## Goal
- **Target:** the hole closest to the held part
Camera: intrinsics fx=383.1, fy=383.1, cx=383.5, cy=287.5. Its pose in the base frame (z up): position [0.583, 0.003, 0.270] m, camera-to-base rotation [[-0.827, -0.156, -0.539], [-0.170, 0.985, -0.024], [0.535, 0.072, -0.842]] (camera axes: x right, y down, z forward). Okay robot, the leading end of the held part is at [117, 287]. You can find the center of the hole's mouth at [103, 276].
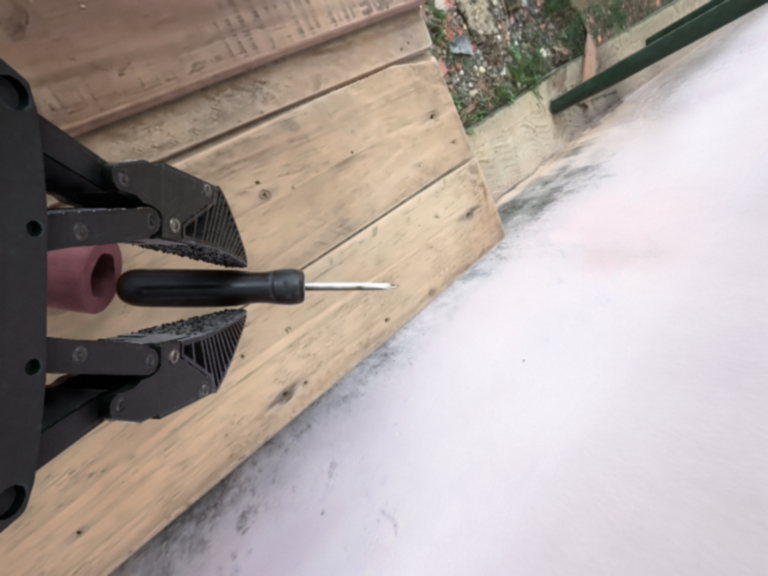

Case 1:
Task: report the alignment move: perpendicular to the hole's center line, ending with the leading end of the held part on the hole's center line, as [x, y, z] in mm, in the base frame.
[3.4, -5.0, 9.1]
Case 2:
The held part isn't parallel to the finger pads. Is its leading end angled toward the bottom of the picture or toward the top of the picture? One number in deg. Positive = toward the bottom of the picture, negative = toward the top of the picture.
0.8
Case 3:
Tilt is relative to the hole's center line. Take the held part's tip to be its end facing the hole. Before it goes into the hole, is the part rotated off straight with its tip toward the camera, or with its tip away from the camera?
It's rotated with its tip away from the camera.
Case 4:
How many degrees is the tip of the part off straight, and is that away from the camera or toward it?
2.5°, away from the camera
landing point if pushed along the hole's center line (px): [111, 286]
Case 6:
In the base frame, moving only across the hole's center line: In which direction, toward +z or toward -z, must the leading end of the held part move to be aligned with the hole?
+z
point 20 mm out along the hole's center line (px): [150, 283]
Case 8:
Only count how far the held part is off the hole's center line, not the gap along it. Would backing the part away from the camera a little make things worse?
Yes
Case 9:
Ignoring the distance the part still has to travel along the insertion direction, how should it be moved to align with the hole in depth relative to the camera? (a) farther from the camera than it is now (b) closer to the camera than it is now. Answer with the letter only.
b
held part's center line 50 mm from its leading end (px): [225, 287]
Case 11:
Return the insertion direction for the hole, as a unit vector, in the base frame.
[0.94, 0.00, -0.35]
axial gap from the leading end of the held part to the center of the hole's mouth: 0.0028 m
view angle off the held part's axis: 65.8 deg
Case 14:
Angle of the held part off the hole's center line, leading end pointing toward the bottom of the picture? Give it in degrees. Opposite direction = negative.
9.6
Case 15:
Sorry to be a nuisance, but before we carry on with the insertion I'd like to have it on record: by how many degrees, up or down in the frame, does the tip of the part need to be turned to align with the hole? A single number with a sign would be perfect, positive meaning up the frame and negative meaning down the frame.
+9.6°
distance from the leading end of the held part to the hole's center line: 0.0109 m
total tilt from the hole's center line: 10.0 deg
